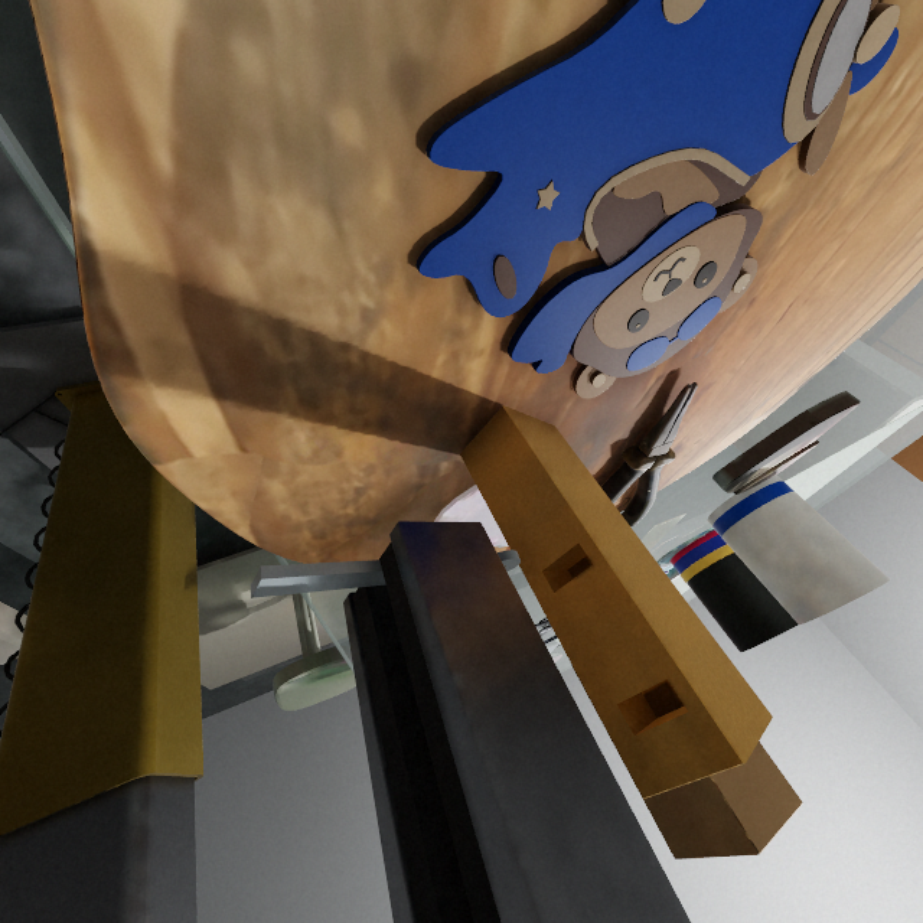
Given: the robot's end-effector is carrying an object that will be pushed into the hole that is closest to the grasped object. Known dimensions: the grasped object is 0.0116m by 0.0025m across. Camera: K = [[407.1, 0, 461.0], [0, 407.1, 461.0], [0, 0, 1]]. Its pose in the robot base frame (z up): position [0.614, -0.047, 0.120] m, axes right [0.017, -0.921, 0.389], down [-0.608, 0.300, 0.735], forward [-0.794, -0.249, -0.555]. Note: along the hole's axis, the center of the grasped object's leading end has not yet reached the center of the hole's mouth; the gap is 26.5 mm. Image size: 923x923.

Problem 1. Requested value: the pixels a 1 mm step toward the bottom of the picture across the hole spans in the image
3.2

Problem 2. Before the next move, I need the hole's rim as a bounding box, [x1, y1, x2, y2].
[541, 542, 592, 592]

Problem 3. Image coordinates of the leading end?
(514, 562)

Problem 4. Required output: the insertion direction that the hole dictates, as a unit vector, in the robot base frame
[-0.64, -0.77, 0.00]

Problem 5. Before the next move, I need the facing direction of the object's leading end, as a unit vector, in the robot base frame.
[-0.52, -0.85, 0.05]

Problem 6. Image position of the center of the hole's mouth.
(566, 568)

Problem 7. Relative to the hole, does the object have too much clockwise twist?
Yes.

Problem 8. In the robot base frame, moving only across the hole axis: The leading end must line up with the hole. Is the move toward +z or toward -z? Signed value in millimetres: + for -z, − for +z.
-2.2

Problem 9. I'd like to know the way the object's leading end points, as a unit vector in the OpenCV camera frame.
[0.79, 0.10, 0.60]

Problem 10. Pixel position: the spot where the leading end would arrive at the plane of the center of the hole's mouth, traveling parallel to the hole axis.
(563, 561)

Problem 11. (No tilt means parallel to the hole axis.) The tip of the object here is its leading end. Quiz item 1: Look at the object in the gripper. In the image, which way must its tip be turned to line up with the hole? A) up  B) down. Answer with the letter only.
B

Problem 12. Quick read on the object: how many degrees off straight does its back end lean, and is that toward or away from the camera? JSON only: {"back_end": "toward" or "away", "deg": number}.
{"back_end": "away", "deg": 8.1}

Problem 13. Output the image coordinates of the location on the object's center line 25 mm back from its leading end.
(441, 568)

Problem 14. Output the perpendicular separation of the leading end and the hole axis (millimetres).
2.3 mm
